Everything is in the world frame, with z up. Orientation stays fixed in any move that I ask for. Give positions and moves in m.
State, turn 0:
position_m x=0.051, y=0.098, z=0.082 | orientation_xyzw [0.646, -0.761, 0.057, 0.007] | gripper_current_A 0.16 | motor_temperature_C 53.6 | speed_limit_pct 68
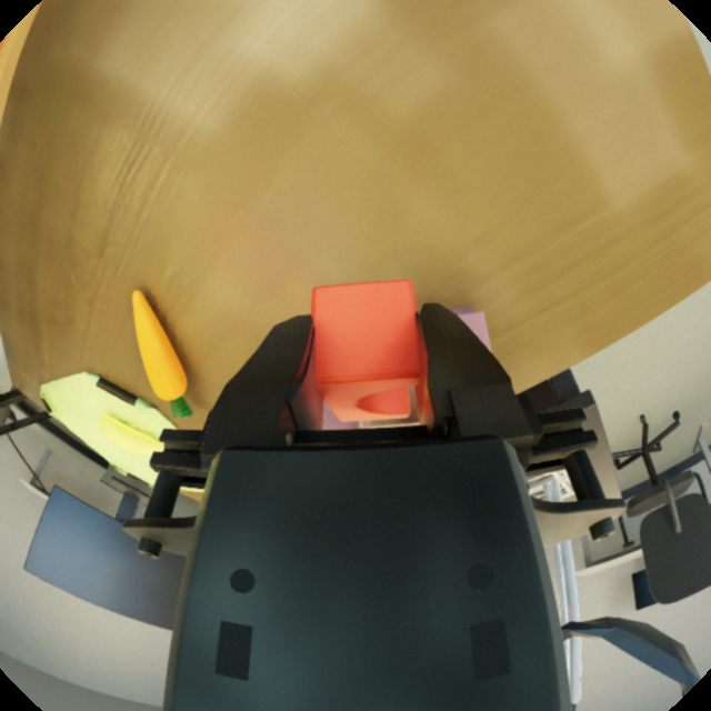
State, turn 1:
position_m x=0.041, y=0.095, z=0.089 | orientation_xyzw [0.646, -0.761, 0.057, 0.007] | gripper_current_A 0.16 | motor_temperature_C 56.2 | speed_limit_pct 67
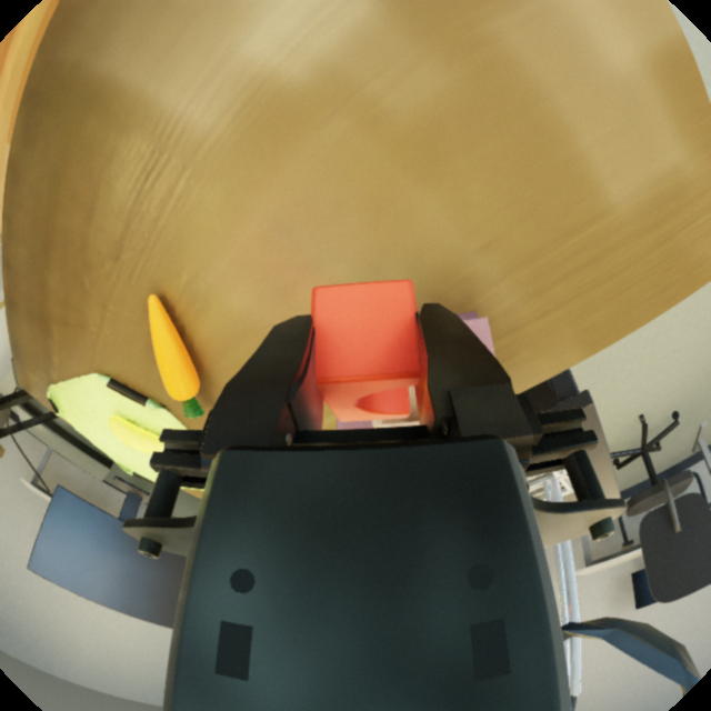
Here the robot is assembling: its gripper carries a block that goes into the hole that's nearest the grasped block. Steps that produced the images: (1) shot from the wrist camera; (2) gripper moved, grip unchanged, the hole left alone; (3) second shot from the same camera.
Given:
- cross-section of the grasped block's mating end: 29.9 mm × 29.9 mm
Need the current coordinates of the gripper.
x=0.041, y=0.095, z=0.089
